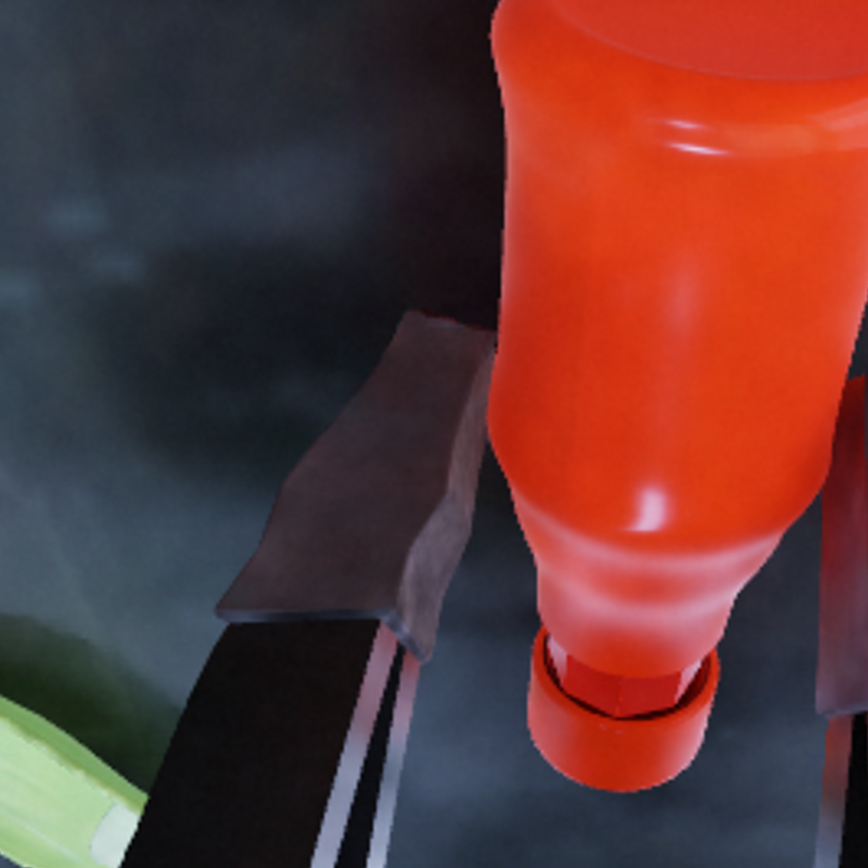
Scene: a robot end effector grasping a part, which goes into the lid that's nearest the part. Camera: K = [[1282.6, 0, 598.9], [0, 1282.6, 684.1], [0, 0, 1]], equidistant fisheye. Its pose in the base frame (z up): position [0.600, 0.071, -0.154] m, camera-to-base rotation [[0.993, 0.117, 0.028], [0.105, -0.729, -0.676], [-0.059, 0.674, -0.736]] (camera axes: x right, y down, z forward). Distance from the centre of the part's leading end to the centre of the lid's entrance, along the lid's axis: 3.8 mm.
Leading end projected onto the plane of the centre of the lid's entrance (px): [620, 679]
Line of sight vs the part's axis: 37 degrees
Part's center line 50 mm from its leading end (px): [687, 257]
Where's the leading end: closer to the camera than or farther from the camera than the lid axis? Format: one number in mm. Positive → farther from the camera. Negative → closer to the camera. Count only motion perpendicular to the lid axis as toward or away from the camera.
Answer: -3.6
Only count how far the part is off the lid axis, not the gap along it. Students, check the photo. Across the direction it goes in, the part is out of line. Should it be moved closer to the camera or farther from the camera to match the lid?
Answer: Farther
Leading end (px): [624, 655]
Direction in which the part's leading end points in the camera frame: [-0.08, 0.58, 0.81]
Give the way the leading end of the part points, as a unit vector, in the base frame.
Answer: [0.01, -0.98, -0.20]
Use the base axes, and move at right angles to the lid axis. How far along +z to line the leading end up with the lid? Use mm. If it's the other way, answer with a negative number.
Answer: -3.5
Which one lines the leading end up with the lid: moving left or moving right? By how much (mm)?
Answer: Right, 0.3 mm
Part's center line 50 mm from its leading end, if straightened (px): [695, 231]
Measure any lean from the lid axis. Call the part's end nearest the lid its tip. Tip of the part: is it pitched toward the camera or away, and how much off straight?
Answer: Away, 5°
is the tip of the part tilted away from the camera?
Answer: yes
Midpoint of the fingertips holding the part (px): [669, 344]
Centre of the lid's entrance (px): [626, 655]
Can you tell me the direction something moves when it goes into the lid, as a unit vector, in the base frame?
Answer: [0.00, -0.99, -0.12]
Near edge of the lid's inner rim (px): [616, 716]
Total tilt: 5 degrees
